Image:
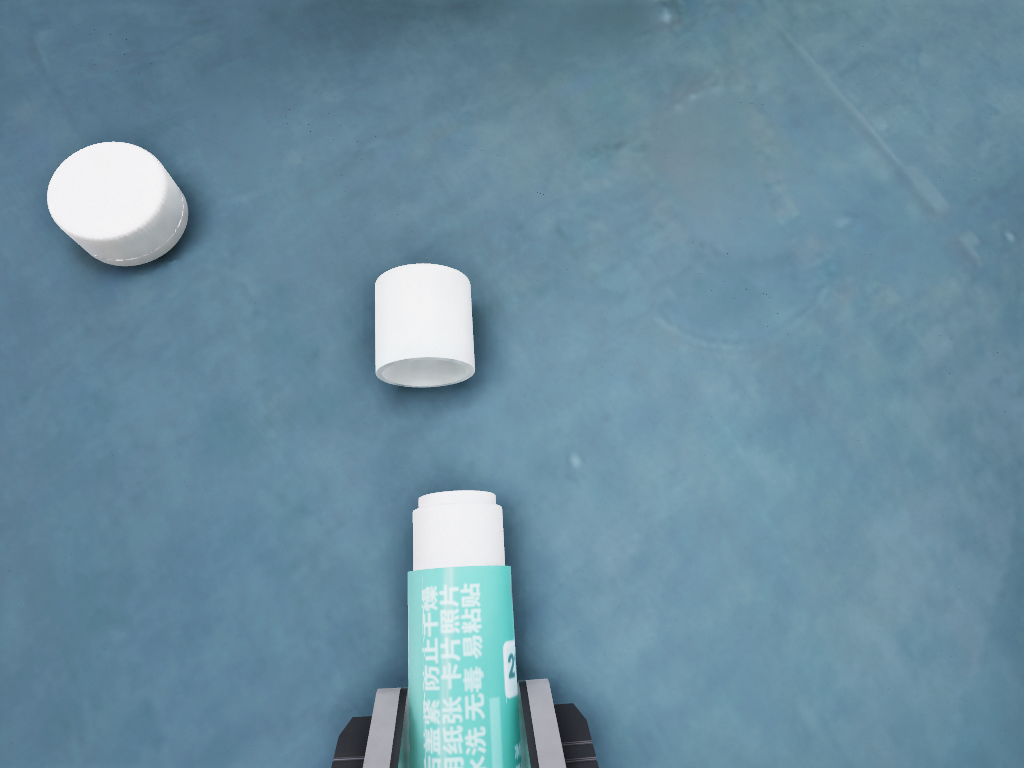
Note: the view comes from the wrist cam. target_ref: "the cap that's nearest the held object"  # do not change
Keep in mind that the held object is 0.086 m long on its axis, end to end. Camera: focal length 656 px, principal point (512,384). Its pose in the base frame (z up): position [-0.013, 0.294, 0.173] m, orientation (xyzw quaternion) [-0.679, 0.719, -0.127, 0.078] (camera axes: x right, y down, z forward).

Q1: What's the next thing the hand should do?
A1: Tilt the held object's tail end 2 degrees to the far side, pivoting on its leading end. Move the held object 6.6 mm left. Then guide it straight in.

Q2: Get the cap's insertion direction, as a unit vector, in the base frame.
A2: [1.00, 0.00, 0.00]

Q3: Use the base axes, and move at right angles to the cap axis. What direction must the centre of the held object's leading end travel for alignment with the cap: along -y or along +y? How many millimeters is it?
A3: +y, 6.6 mm

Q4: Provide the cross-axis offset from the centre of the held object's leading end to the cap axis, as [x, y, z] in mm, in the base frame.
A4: [0.0, 6.6, 0.4]
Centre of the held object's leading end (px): (457,496)
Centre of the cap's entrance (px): (425,373)
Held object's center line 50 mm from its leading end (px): (464,726)
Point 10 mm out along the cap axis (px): (427,411)
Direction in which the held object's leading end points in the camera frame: [-0.06, -0.95, 0.32]
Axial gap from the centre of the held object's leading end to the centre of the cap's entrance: 31.6 mm
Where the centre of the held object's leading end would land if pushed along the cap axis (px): (451,372)
